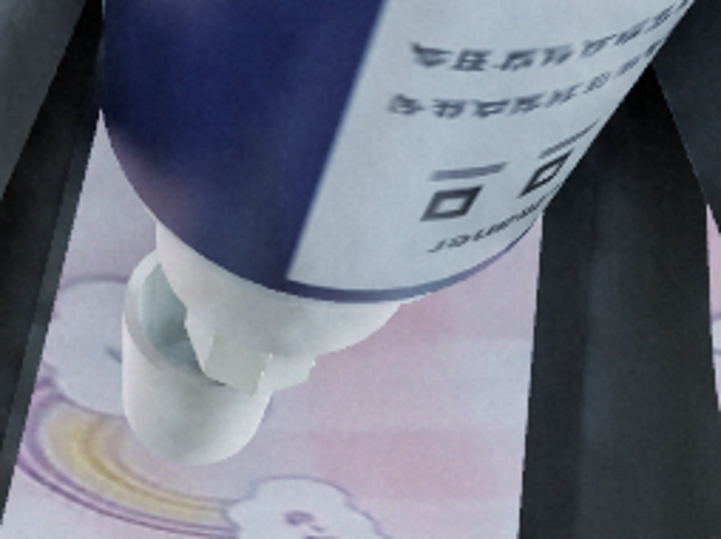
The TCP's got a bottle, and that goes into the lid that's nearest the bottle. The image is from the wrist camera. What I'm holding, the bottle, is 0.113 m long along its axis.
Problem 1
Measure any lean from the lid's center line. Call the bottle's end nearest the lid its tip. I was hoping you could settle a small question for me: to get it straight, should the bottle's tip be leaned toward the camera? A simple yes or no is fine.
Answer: Yes
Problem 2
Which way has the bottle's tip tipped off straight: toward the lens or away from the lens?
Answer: Away from the lens, by 6.6°.
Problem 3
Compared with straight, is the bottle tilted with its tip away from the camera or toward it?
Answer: It's tilted with its tip away from the camera.
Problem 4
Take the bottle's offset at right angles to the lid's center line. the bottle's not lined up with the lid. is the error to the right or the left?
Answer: to the right
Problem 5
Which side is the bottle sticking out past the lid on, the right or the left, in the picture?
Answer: right
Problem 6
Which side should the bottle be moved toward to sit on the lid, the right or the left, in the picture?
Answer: left
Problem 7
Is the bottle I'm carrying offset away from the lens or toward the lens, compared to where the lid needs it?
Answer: It's offset toward the lens.
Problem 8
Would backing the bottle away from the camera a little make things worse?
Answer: No
